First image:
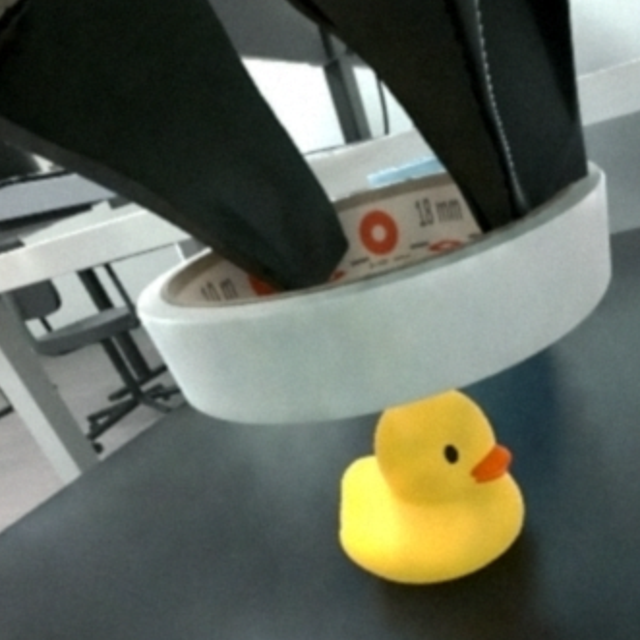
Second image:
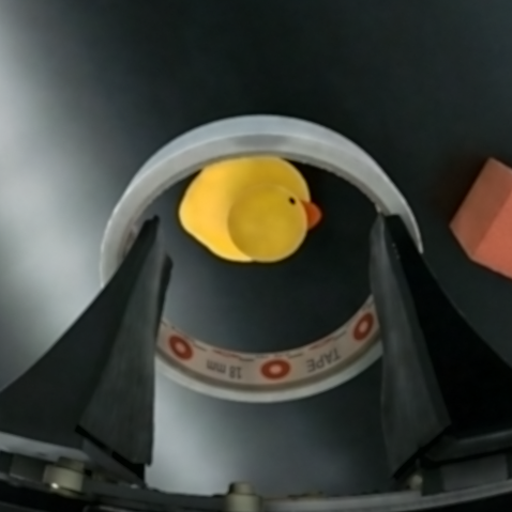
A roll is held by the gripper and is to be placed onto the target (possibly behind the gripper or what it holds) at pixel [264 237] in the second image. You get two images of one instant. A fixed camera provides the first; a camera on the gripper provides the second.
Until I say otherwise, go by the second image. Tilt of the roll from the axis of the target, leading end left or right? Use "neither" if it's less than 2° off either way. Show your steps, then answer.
Leading end at (260, 258)
10 mm back along its center line: (261, 275)
If it were straight, that would be at (258, 273)
The difference has a component of 3.3 px right
At about 3.54 px/mm, that's 3.3 / 3.54 = 0.9 mm
Its back end leans asin(0.9 / 10) = 5° that way, so its leading end points left
=> Left
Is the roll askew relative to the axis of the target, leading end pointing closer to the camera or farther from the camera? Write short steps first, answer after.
If it were straight, the roll would be seen about 26° from end-on
It's seen about 29° from end-on
Its back end leans 29 - 26 = 3° farther from the camera, so its leading end points closer to the camera
=> Closer
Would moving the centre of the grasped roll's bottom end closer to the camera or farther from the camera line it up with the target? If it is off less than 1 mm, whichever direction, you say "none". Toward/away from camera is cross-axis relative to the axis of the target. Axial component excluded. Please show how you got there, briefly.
The second image: leading end at (260, 258), target at (264, 237)
The first image: leading end at (395, 315), target at (418, 394)
Let g be the gap along the axis, d the offset away from the second image's camera, and s the offset to the right in the second image
s ≈ -0.1 mm
In the second image it looks 6.5 mm out along the axis: 0.41 g + 0.91 d = 6.5
In the first image it looks 16.7 mm out along the axis: 0.95 g - 0.18 d - 0.26 s = 16.7
Solving: g = 17.4 mm, d = -0.7 mm
=> none
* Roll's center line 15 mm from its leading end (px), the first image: (372, 239)
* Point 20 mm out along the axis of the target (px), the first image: (389, 304)
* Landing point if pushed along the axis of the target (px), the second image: (264, 235)
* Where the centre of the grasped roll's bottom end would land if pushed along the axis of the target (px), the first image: (419, 392)
